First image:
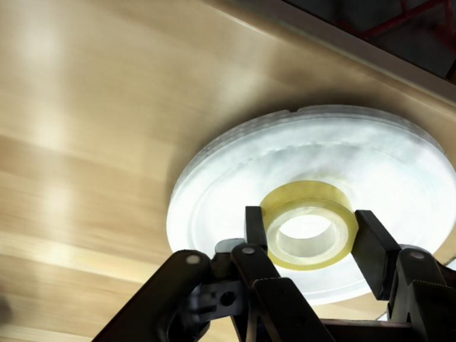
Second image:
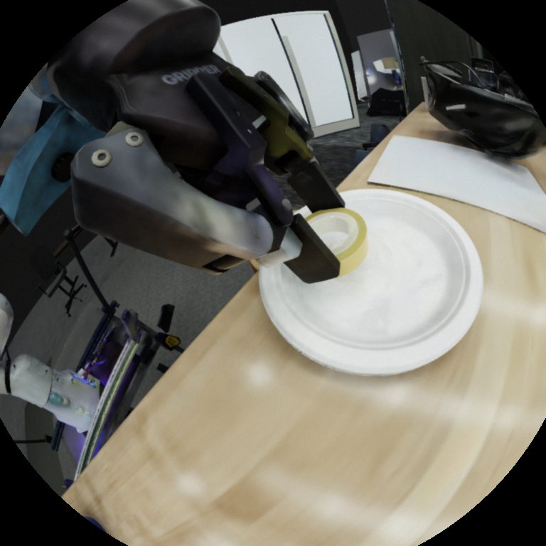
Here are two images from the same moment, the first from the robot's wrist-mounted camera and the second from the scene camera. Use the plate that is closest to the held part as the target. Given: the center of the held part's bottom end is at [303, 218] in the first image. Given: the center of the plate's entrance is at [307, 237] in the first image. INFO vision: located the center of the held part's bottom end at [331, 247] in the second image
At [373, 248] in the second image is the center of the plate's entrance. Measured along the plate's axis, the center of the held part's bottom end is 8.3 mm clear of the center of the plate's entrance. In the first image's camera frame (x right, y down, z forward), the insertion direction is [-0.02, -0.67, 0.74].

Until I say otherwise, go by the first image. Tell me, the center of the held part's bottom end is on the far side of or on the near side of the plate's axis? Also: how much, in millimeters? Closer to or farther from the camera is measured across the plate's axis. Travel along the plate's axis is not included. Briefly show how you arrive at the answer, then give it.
The first image: leading end at [303, 218], plate at [307, 237]
The second image: leading end at [331, 247], plate at [373, 248]
Let g be the gap along the axis, d the offset away from the first image's camera, and s the offset to the right in the first image
s ≈ 0.0 mm
In the first image it looks -9.4 mm out along the axis: 0.8 g + 0.59 d = -9.4
In the second image it looks -25.4 mm across the axis (right is positive): 0.94 d - 0.33 s = -25.4
Solving: g = 8.2 mm, d = -27.0 mm
Answer: Near side, 27.0 mm
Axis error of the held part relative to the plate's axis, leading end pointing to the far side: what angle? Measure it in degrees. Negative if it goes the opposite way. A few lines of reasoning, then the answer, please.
If it were straight, the held part would be seen about 51° from end-on
It's seen about 43° from end-on
Its rear end leans 51 - 43 = 8° to the near side, so its leading end points to the far side
Answer: 8
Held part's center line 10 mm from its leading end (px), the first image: [306, 233]
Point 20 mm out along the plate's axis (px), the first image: [315, 269]
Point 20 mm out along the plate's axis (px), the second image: [374, 224]
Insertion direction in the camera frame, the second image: [0.31, 0.63, 0.72]
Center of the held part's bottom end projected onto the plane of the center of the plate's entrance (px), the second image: [333, 256]
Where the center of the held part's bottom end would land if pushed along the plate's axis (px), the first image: [300, 205]
